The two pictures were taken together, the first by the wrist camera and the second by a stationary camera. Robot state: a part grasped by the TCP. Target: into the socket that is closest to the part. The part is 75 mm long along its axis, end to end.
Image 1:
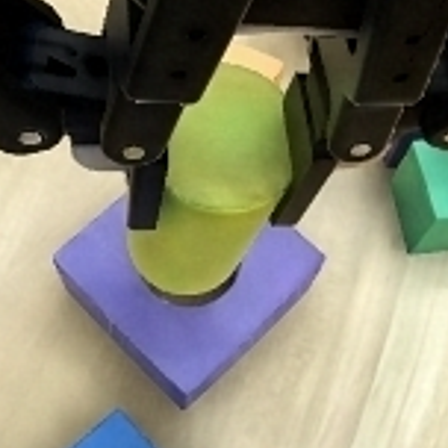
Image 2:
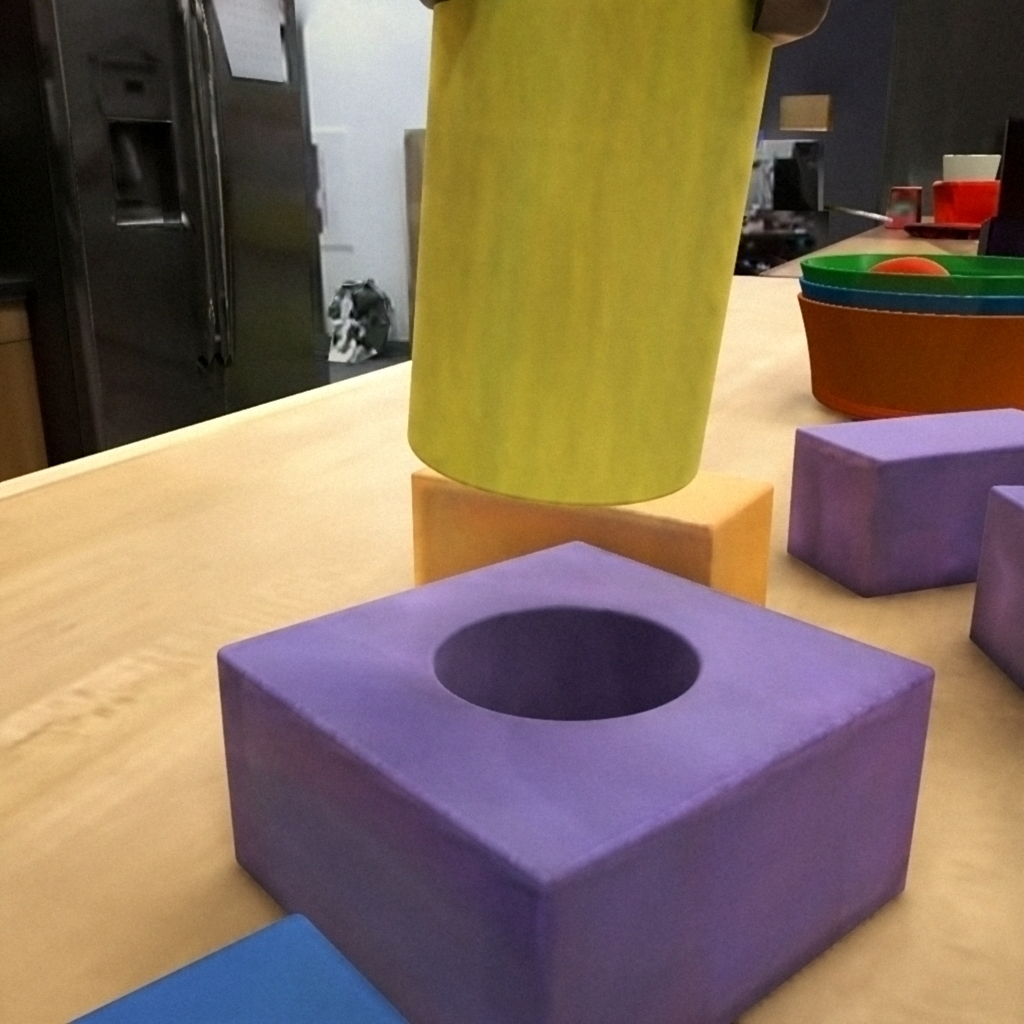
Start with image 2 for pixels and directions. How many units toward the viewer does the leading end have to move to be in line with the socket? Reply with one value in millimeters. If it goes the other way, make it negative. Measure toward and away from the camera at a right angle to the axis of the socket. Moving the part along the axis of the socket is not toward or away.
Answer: -7
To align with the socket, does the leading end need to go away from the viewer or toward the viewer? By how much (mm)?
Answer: away, 7 mm
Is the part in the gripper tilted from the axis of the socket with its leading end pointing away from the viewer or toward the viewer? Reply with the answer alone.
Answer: away
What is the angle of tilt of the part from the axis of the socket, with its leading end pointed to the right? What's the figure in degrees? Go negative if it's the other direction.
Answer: -6
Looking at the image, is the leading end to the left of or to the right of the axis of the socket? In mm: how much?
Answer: left, 2 mm
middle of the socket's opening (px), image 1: (189,257)
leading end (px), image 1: (185,238)
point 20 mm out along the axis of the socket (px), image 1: (190,235)
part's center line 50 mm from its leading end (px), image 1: (207,177)
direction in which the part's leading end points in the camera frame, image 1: [0.05, 0.32, 0.95]
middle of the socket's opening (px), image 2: (565,656)
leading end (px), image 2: (552,450)
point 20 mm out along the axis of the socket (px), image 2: (567,527)
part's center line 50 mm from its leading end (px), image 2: (601,36)
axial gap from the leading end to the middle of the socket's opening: 33 mm
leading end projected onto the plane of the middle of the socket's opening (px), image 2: (550,677)
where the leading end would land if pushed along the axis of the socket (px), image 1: (184,274)
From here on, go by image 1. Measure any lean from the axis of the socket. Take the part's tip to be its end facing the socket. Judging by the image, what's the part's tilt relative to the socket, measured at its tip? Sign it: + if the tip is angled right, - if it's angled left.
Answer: -6°
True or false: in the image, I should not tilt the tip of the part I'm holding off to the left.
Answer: True
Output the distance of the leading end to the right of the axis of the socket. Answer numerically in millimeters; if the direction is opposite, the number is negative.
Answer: -2
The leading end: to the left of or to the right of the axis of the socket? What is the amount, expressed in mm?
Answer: left, 2 mm
